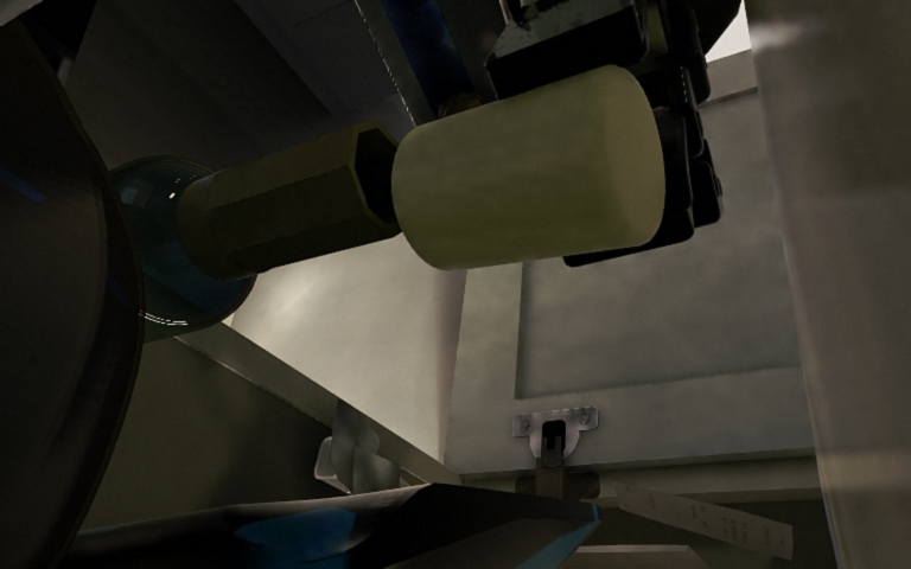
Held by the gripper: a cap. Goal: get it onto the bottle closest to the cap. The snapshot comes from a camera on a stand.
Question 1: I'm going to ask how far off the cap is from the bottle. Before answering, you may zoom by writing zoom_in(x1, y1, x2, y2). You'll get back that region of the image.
zoom_in(290, 0, 730, 440)
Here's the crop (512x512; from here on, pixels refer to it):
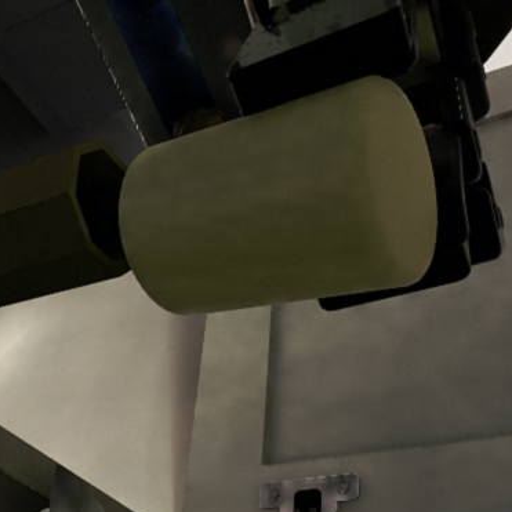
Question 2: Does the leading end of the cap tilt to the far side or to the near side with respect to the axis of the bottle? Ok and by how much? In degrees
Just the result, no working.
far side, 11°
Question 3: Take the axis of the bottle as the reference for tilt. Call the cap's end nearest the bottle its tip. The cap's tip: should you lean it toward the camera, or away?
toward
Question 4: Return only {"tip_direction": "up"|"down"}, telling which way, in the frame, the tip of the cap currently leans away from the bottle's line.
{"tip_direction": "up"}
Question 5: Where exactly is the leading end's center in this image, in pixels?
(172, 232)
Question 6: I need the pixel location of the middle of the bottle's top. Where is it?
(111, 206)
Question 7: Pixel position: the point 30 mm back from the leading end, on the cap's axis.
(370, 191)
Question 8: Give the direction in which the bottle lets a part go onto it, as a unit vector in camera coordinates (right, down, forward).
[-0.89, 0.19, 0.42]
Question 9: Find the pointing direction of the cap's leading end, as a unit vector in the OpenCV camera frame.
[-0.81, 0.09, 0.58]
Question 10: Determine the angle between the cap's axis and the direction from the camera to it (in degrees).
54°
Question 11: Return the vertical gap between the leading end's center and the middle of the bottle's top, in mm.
8 mm
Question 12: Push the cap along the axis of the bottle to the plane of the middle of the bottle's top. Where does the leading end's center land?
(123, 245)
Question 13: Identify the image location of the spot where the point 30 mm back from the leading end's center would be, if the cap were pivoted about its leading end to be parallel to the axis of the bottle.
(380, 174)
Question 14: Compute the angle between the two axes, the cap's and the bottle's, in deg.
12°
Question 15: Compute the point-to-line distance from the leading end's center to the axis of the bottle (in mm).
6 mm
